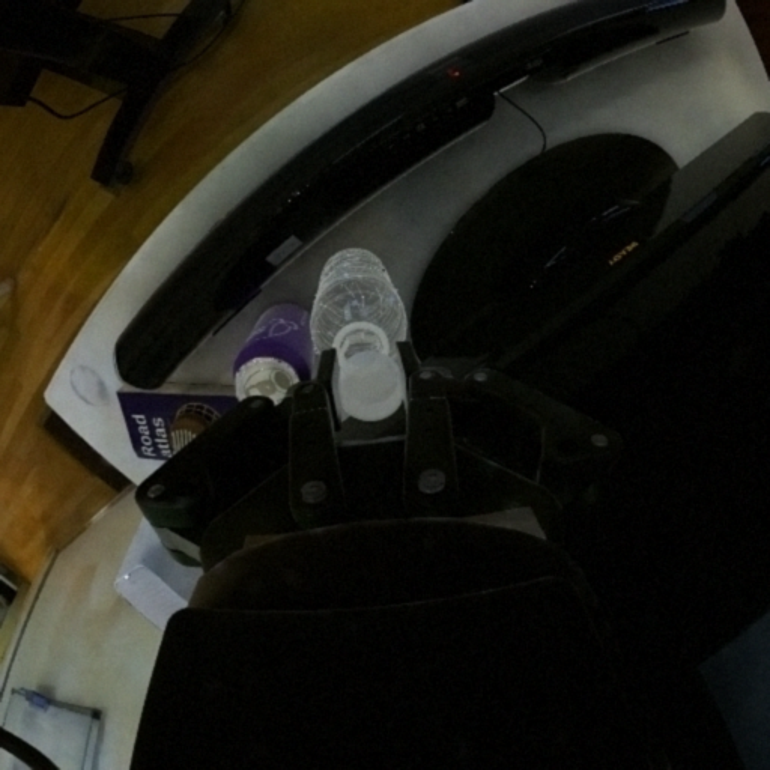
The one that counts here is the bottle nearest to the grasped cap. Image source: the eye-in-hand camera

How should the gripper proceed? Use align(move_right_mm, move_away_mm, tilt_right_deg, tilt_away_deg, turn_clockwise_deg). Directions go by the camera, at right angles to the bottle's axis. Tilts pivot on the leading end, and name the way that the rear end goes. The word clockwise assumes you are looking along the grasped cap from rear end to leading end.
align(-2.5, 3.4, 2, 2, 0)
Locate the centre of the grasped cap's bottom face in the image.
[370, 379]
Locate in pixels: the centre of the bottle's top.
[362, 358]
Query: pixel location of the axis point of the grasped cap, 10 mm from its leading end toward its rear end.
[370, 390]
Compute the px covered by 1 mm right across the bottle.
1.9
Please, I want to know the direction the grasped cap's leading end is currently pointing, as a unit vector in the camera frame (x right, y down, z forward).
[-0.06, -0.46, 0.89]
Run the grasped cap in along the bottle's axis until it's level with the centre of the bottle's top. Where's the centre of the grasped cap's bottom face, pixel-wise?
[366, 352]
